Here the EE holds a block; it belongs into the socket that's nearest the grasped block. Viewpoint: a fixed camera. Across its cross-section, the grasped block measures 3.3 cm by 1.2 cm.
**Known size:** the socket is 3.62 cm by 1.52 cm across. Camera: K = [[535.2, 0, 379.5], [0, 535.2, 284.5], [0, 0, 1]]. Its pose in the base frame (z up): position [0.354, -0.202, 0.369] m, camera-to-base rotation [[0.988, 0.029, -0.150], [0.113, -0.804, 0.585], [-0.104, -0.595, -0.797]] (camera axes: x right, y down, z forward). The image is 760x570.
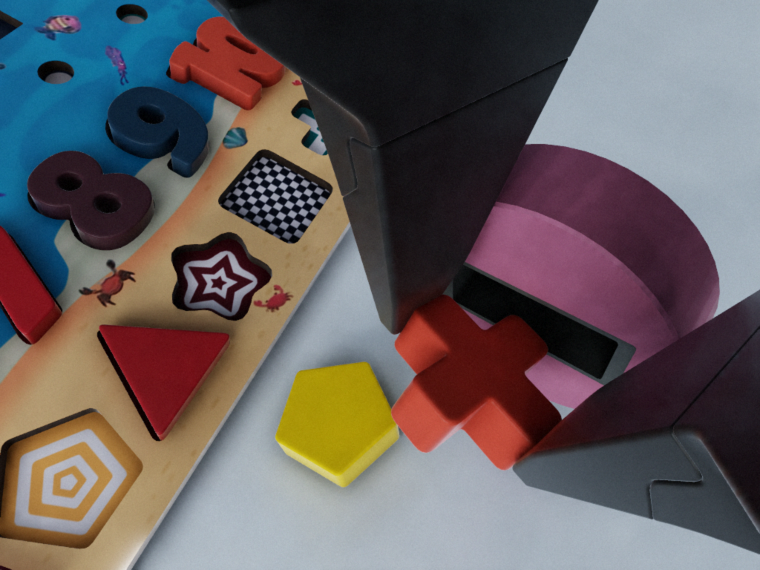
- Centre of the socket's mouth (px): (525, 319)
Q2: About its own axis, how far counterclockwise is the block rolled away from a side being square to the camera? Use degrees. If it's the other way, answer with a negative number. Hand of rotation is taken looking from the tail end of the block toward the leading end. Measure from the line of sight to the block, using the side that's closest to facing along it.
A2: 8
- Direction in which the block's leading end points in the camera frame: [0.71, -0.32, 0.63]
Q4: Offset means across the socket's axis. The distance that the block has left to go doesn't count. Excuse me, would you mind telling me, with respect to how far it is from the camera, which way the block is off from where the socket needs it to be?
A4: Too far from the camera
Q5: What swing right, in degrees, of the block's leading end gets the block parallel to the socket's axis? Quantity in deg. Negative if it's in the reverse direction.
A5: -12
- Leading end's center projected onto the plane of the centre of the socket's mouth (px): (528, 332)
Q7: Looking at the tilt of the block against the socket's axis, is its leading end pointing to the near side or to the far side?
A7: Far side
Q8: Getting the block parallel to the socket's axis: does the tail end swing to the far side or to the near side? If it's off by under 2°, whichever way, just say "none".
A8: Far side
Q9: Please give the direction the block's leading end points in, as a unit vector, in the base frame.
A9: [0.59, 0.71, -0.39]
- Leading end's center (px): (519, 345)
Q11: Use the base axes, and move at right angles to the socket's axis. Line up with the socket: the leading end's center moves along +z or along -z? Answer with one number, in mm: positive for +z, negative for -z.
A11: 4
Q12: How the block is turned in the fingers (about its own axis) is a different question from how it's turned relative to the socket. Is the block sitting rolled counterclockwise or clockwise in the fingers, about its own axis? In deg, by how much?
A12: Clockwise, 1°
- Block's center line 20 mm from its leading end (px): (461, 386)
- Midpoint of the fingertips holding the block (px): (473, 385)
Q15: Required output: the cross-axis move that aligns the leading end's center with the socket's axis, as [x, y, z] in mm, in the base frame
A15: [-1.0, 0.6, 4.4]
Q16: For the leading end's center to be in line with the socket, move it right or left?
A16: Left
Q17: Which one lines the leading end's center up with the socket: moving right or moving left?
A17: Left
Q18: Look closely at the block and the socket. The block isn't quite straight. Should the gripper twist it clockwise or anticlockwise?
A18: anticlockwise
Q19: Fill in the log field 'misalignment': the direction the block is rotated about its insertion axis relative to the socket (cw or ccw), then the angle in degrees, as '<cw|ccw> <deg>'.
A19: cw 15
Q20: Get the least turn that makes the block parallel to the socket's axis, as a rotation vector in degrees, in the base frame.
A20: [19, -12, 8]
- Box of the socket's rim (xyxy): [452, 259, 619, 380]
